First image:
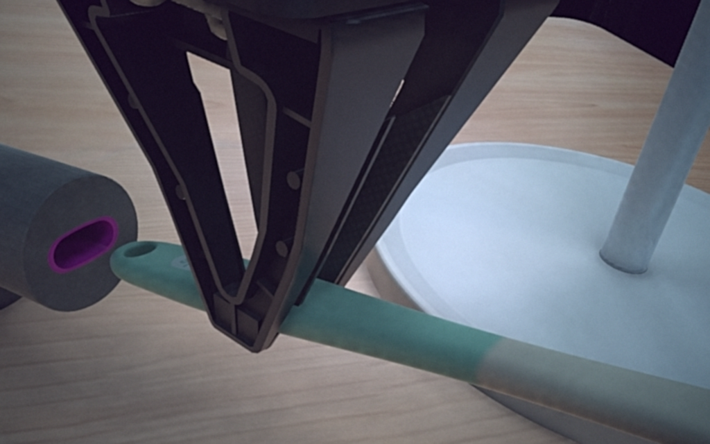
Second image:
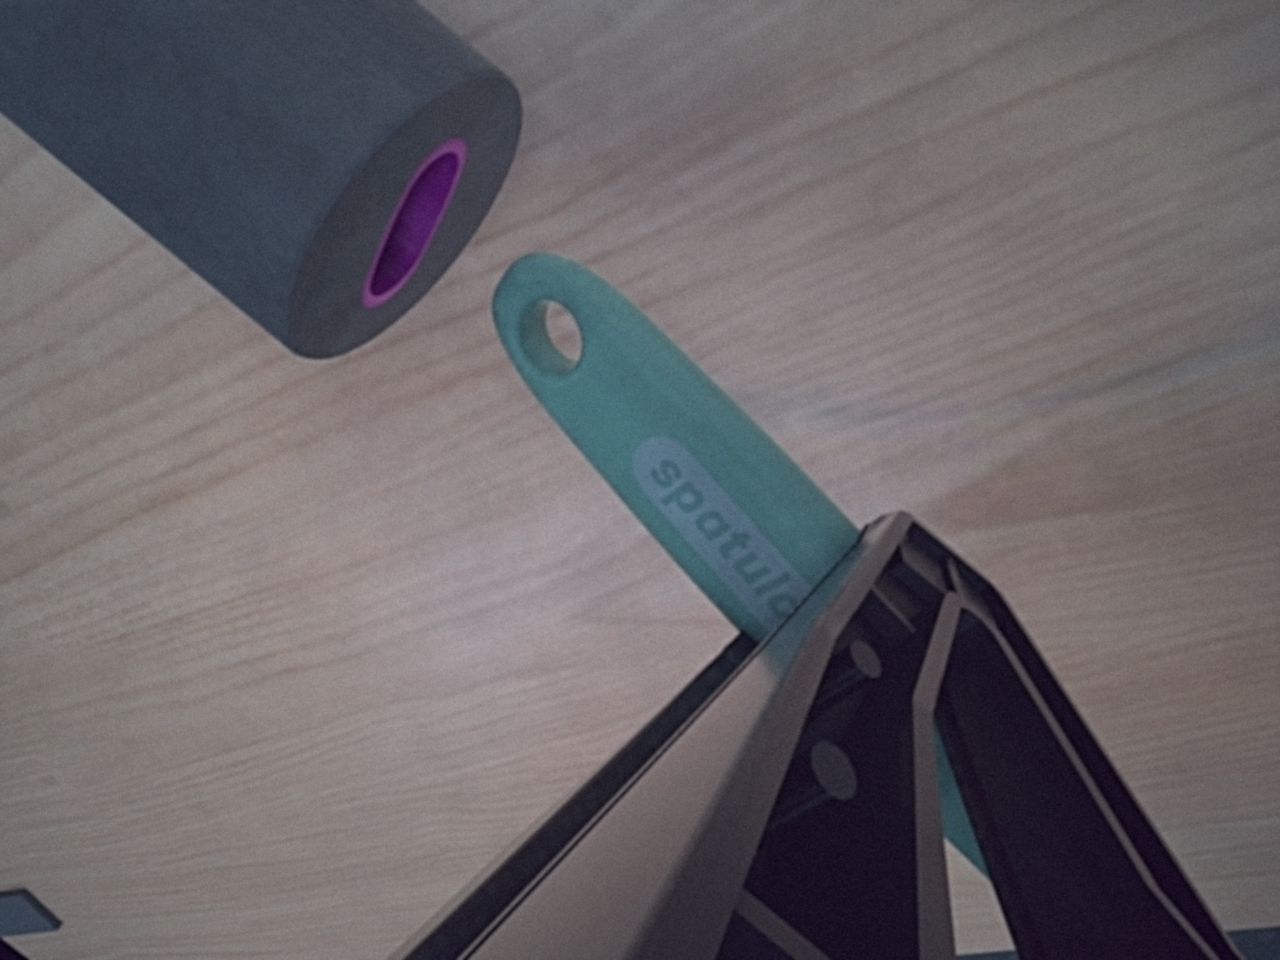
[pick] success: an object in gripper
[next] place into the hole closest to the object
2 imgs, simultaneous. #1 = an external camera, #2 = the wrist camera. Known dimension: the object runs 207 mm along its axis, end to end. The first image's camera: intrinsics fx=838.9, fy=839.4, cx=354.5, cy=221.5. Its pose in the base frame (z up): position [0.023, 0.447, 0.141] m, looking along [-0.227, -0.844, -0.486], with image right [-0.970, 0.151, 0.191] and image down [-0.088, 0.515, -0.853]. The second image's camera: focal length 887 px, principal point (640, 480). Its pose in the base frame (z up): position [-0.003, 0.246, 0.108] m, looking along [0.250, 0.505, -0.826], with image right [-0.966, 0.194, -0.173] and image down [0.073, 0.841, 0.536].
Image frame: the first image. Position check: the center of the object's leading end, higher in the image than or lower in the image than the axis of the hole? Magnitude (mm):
higher, 0.8 mm
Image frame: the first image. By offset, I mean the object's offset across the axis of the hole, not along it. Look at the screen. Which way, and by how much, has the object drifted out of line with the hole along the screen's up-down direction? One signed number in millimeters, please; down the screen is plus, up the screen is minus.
-0.8 mm
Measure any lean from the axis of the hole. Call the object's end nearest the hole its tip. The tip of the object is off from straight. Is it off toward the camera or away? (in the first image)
away
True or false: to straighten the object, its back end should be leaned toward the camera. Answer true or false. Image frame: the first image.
false
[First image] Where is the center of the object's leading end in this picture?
(121, 254)
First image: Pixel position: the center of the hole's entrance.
(84, 244)
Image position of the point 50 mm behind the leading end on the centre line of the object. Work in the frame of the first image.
(267, 296)
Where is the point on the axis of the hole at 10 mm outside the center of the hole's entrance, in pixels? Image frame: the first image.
(111, 254)
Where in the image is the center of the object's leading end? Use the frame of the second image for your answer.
(507, 272)
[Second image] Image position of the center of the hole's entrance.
(413, 227)
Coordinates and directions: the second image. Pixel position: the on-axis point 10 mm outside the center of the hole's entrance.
(489, 290)
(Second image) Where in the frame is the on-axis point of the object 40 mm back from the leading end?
(781, 564)
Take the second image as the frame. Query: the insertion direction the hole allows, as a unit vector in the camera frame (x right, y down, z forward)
[-0.77, -0.63, 0.00]
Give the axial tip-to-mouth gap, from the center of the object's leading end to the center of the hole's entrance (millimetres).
10.5 mm
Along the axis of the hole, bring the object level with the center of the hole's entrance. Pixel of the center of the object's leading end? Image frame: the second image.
(427, 206)
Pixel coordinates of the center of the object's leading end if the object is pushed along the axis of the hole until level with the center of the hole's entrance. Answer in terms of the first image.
(92, 244)
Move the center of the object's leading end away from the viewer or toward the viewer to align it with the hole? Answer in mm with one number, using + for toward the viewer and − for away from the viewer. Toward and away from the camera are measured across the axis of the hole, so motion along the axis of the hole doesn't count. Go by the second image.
-0.4
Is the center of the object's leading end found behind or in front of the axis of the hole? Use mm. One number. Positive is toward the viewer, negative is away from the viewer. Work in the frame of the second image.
0.4
